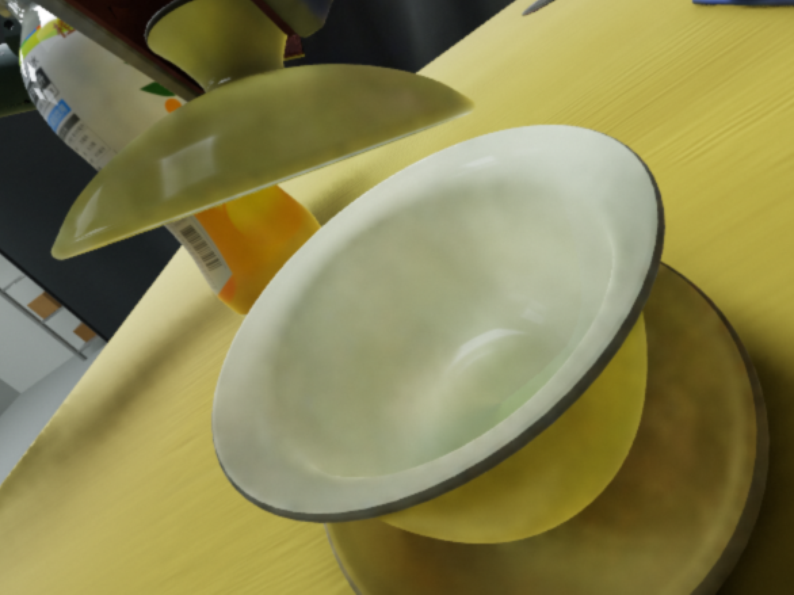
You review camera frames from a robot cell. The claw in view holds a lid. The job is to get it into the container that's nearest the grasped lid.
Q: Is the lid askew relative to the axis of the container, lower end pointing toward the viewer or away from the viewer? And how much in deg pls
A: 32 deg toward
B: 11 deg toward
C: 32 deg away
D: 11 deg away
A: B
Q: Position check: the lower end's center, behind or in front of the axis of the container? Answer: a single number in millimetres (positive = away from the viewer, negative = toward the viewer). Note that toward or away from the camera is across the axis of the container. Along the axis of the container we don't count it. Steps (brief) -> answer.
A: Lower end at (283, 180), container at (392, 258)
Gap along the axis ≈ 25.2 mm
Pushed straight in, it lands at (358, 272)
Its miss has a component of 10.5 px away from the viewer
Scale that way ≈ 2.21 px/mm
Offset = 10.5 / 2.21 = 4.8 mm
Answer: 4.8
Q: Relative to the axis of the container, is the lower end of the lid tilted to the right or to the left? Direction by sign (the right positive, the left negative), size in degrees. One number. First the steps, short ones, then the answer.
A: Lower end at (283, 180)
30 mm back along its center line: (225, 28)
If it were straight, that would be at (171, 43)
The difference has a component of 52.4 px to the right
At about 5.66 px/mm, that's 52.4 / 5.66 = 9.3 mm
Its top leans asin(9.3 / 30) = 18° that way, so its lower end points to the left
Answer: -18
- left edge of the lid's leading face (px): (90, 250)
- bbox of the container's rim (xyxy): [221, 128, 646, 500]
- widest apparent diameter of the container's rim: 495 px
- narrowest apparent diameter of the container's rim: 270 px
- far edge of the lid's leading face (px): (283, 182)
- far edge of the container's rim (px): (345, 209)
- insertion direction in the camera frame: [0.57, 0.75, 0.32]
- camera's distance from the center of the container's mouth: 8.2 cm
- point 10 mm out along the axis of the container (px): (364, 222)
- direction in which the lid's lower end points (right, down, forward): [0.34, 0.93, 0.11]
